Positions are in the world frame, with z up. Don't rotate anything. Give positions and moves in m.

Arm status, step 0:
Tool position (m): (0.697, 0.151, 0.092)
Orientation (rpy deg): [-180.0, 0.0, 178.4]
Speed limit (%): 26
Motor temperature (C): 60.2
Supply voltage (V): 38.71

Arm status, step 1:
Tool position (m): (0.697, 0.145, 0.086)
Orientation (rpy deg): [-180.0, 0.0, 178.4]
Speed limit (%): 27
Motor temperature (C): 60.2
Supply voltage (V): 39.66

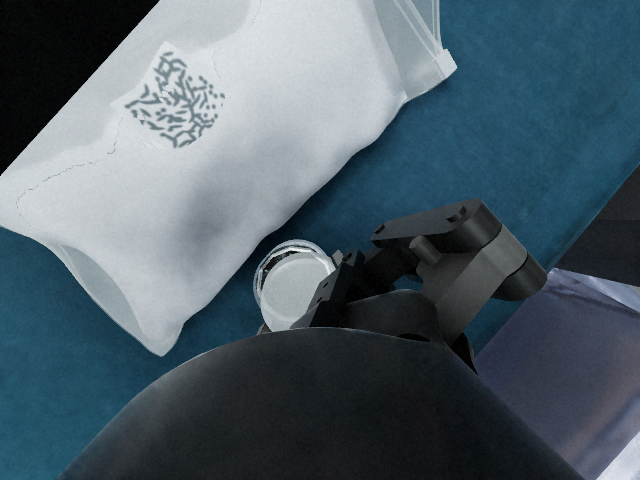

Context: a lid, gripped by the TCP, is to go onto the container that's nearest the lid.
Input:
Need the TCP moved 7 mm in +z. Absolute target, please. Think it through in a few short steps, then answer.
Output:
Now at (0.697, 0.145, 0.086)
Move by (0.000, 0.000, 0.007)
x: 0.697 + 0.000 = 0.697
y: 0.145 + 0.000 = 0.145
z: 0.086 + 0.007 = 0.093
So: (0.697, 0.145, 0.093)
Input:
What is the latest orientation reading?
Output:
[-180.0, 0.0, 178.4]
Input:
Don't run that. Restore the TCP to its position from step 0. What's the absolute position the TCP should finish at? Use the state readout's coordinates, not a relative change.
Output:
(0.697, 0.151, 0.092)
